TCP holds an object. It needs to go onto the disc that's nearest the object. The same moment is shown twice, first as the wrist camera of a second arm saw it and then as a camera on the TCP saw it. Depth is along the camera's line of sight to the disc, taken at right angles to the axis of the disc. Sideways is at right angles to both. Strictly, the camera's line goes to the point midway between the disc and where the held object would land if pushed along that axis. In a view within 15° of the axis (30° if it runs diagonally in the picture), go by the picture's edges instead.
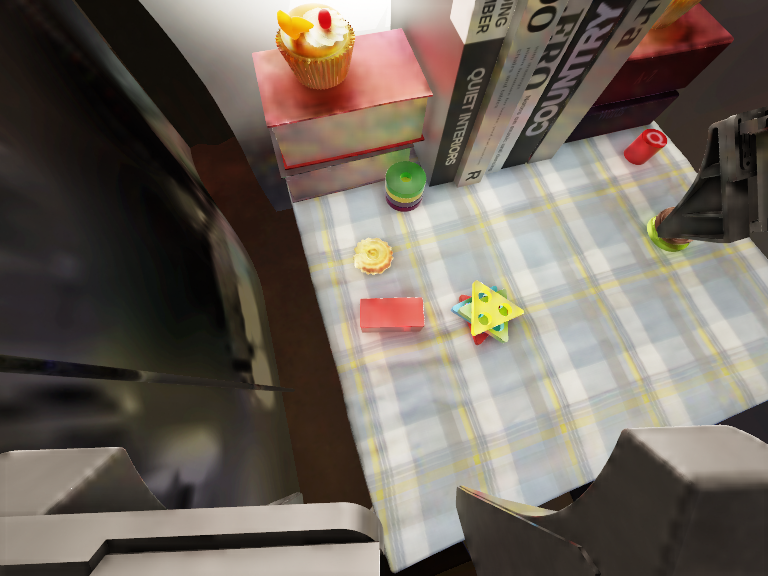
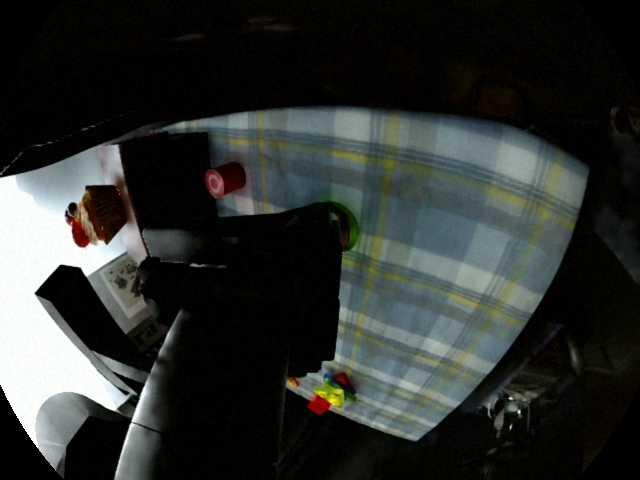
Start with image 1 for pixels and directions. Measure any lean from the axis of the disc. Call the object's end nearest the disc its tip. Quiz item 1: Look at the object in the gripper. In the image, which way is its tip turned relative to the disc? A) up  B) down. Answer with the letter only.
A
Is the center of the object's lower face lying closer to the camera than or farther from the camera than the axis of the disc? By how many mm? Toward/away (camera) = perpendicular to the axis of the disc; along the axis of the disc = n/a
Farther, 1.9 mm
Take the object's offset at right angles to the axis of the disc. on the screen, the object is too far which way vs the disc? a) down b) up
b
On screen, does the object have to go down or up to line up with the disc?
Down
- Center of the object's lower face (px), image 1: (674, 226)
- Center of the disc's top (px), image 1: (670, 231)
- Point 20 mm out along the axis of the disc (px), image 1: (688, 221)
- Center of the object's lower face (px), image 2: (324, 229)
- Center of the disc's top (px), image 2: (329, 229)
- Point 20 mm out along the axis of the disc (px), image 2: (317, 240)
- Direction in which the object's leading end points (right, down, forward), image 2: [0.36, -0.49, 0.80]
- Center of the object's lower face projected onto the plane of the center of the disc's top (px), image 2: (326, 227)
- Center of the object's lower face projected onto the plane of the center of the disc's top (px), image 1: (670, 228)
